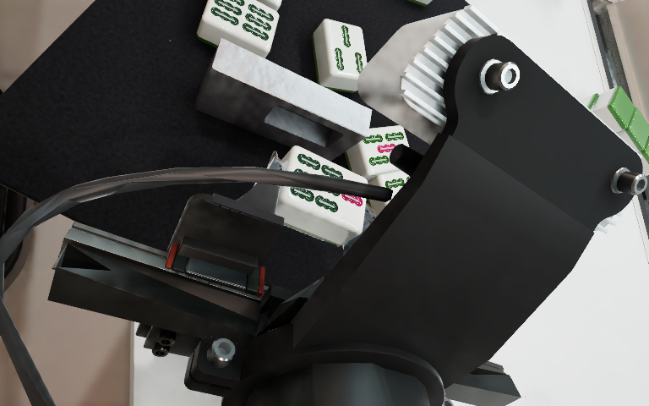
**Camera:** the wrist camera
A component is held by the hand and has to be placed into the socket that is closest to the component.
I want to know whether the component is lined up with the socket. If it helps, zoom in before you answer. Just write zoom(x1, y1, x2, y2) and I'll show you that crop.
zoom(230, 50, 480, 300)
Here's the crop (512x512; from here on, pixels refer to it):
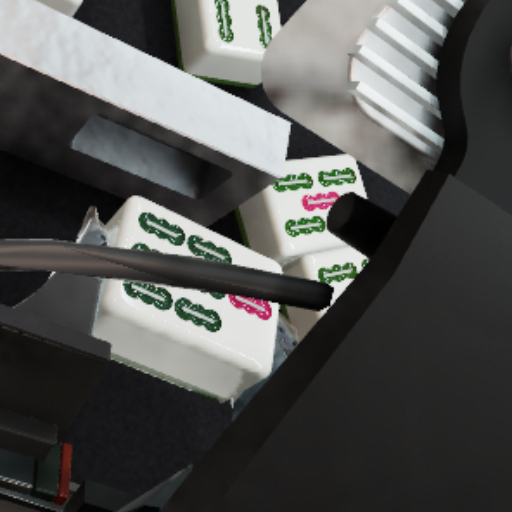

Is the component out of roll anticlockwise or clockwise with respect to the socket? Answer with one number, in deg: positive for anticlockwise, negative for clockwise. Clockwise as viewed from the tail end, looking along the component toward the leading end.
0

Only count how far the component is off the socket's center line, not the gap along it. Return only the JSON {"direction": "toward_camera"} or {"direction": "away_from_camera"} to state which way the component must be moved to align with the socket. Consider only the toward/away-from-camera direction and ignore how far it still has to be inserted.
{"direction": "away_from_camera"}

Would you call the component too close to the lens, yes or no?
Yes

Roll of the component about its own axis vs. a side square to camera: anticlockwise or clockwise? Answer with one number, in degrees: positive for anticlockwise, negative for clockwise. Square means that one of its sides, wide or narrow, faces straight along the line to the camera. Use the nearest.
-23

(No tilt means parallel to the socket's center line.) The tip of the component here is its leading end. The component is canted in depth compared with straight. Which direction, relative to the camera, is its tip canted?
Away from the camera

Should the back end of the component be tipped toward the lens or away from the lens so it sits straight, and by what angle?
Away from the lens, 12°
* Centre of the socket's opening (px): (151, 159)
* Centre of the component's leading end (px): (191, 247)
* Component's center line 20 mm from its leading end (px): (178, 313)
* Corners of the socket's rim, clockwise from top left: (95, 111), (236, 173), (198, 200), (66, 146)
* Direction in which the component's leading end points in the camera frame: [0.15, -0.84, 0.52]
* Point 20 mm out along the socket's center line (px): (138, 219)
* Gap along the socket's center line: 37.0 mm
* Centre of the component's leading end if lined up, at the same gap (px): (126, 272)
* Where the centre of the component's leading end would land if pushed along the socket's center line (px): (214, 124)
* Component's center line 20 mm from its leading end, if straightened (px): (177, 320)
